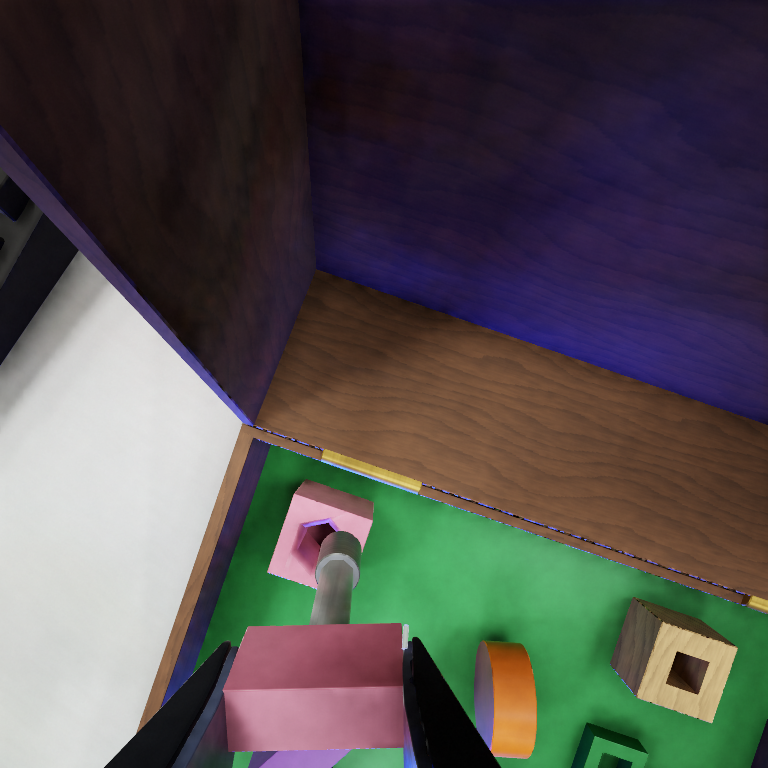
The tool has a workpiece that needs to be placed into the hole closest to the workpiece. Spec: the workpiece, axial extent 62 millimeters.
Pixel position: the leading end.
(341, 550)

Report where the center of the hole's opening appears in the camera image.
(320, 546)

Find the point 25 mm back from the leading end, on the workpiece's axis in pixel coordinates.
(333, 598)

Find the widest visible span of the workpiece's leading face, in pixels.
41 px

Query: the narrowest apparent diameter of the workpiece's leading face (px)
39 px

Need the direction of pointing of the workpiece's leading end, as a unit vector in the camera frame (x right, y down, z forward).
[-0.01, -0.14, 0.99]

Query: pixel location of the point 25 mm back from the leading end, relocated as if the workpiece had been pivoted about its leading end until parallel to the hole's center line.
(333, 583)

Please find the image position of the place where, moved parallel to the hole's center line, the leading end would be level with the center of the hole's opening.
(345, 531)

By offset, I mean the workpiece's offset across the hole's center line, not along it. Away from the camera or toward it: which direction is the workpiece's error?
Toward the camera.

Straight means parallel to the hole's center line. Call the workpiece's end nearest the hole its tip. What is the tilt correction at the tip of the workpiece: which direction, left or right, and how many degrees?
Right, 2°

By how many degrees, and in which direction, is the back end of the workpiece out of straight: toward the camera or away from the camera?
8°, away from the camera

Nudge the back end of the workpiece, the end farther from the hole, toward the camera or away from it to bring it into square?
Toward the camera

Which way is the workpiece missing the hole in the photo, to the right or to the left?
It's missing it to the right.

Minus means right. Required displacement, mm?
6.2 mm
